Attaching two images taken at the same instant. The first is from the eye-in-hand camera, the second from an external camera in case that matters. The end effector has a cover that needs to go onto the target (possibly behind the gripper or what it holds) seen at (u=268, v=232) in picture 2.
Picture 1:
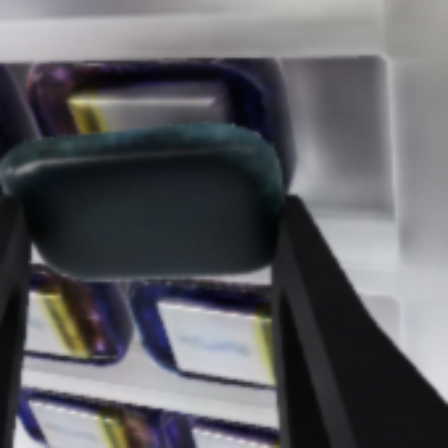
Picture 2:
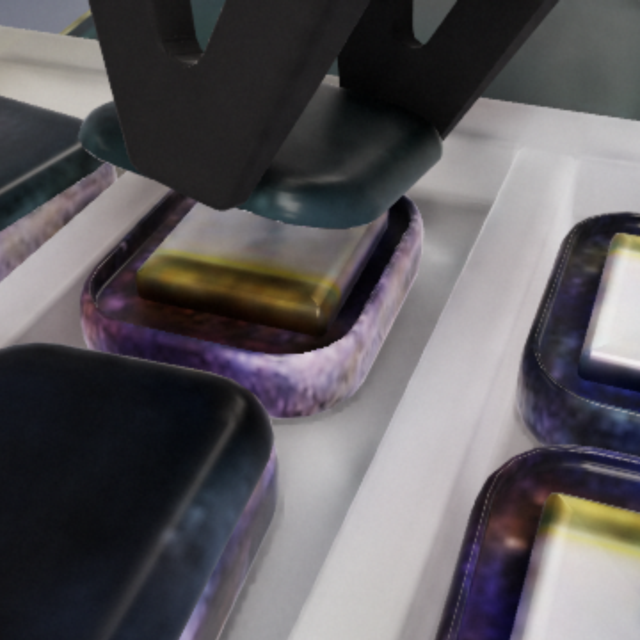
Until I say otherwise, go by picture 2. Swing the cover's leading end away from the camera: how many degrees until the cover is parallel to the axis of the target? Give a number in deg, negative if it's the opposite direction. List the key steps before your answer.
If it were straight, the cover would be seen about 63° from end-on
It's seen about 71° from end-on
Its tail end leans 71 - 63 = 8° farther from the camera, so its leading end points closer to the camera
Final answer: 8
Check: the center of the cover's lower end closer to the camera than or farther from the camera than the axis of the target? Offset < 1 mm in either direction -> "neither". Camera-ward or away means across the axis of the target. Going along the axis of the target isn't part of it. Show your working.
Picture 2: leading end at (275, 143), target at (268, 232)
Picture 1: leading end at (146, 207), target at (155, 154)
Let g be the gap along the axis, d the offset away from picture 2's camera, and s the offset to the right in picture 2
s ≈ 1.4 mm
In picture 2 it looks 11.6 mm out along the axis: 0.85 g + 0.52 d = 11.6
In picture 1 it looks 8.8 mm out along the axis: 0.72 g - 0.56 d + 0.41 s = 8.8
Solving: g = 12.7 mm, d = 1.6 mm
Final answer: Farther
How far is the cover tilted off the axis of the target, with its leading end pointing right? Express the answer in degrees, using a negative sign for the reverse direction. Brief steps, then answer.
Leading end at (275, 143)
10 mm back along its center line: (287, 67)
If it were straight, that would be at (272, 69)
The difference has a component of 15.0 px right
At about 8.01 px/mm, that's 15.0 / 8.01 = 1.9 mm
Its tail end leans asin(1.9 / 10) = 11° that way, so its leading end points left
Final answer: -11
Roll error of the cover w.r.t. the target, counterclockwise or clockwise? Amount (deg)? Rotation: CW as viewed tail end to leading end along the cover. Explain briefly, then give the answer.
Across its leading end, its midline runs from (145, 101) to (412, 187)
Matched to the target, that would run from (142, 102) to (415, 185)
So it's rolled about 3° clockwise
Final answer: 3 degrees clockwise
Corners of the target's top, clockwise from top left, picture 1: (62, 97), (220, 94), (246, 210), (102, 204)
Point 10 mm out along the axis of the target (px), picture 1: (139, 193)
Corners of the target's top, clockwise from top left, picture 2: (222, 168), (391, 199), (324, 310), (129, 269)
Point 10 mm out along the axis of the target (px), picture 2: (265, 167)
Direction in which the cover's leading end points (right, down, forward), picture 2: [-0.20, 0.84, 0.50]
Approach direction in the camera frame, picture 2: [-0.02, 0.78, 0.62]
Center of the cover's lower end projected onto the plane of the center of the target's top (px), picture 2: (278, 226)
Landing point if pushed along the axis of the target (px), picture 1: (166, 157)
